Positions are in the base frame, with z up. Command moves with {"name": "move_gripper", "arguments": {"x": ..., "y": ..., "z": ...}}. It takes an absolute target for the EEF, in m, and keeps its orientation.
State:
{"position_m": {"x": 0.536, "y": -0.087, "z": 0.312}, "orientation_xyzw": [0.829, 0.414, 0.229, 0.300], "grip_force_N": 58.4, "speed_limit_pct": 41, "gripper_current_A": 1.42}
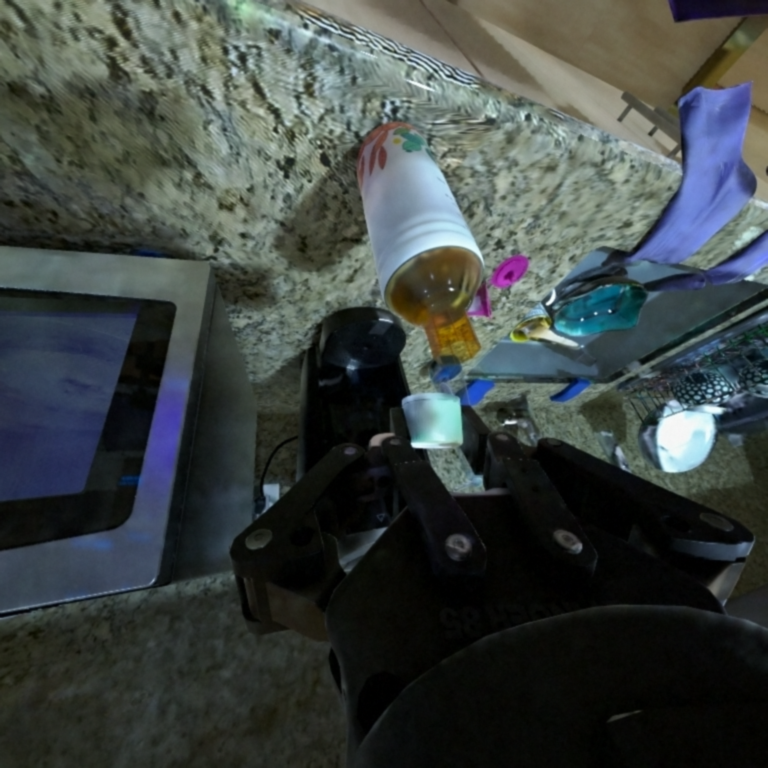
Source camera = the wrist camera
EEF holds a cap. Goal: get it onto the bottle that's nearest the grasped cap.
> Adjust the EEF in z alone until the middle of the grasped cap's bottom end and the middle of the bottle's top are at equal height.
{"name": "move_gripper", "arguments": {"x": 0.536, "y": -0.087, "z": 0.292}}

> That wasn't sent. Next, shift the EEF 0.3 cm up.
{"name": "move_gripper", "arguments": {"x": 0.536, "y": -0.087, "z": 0.315}}
